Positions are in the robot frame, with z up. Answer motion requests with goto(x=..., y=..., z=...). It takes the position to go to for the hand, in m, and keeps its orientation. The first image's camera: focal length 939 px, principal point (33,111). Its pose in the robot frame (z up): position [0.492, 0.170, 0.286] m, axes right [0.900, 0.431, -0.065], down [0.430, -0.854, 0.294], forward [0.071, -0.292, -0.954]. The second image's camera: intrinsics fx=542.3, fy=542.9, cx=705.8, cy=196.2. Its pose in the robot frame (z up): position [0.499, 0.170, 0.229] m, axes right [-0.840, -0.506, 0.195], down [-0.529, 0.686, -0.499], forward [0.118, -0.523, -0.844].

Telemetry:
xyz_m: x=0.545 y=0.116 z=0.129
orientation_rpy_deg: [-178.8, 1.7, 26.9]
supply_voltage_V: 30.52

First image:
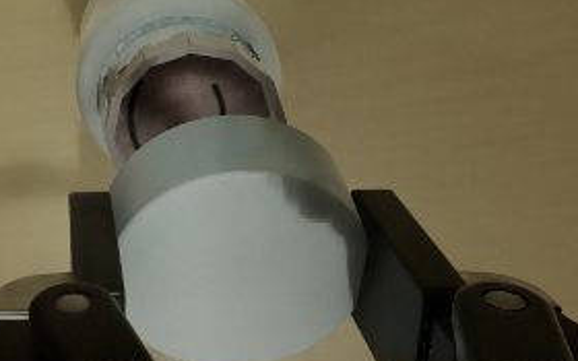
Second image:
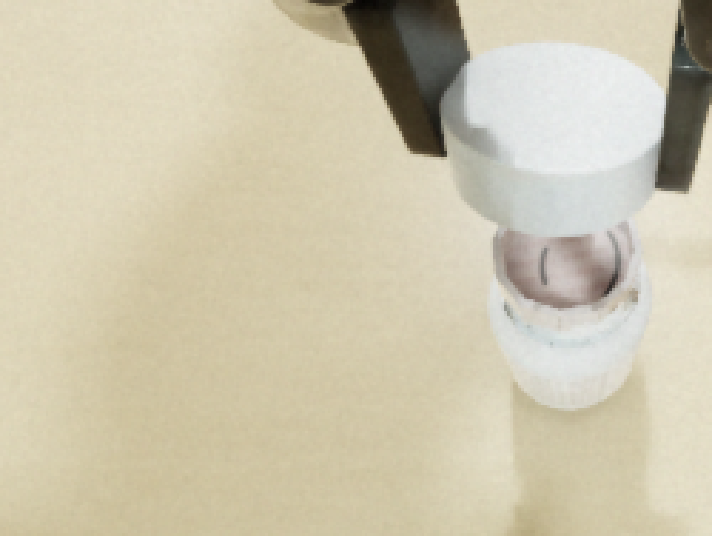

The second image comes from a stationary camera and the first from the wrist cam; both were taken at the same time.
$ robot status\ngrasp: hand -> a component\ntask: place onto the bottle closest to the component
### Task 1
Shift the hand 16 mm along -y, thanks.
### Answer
goto(x=0.545, y=0.100, z=0.129)
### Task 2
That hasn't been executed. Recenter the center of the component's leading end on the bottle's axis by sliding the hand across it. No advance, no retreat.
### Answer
goto(x=0.540, y=0.121, z=0.129)
